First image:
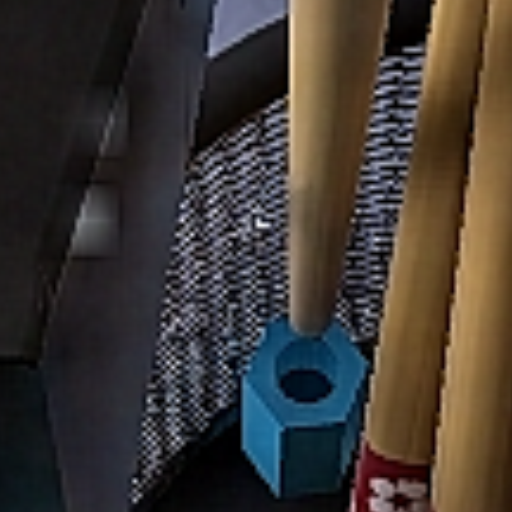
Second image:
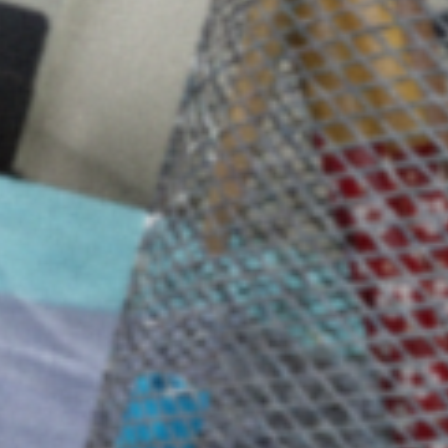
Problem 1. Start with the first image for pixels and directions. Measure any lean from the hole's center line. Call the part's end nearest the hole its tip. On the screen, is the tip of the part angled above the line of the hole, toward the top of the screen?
No
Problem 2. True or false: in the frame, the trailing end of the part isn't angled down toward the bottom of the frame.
True
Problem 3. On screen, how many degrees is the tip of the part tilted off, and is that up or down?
4°, down
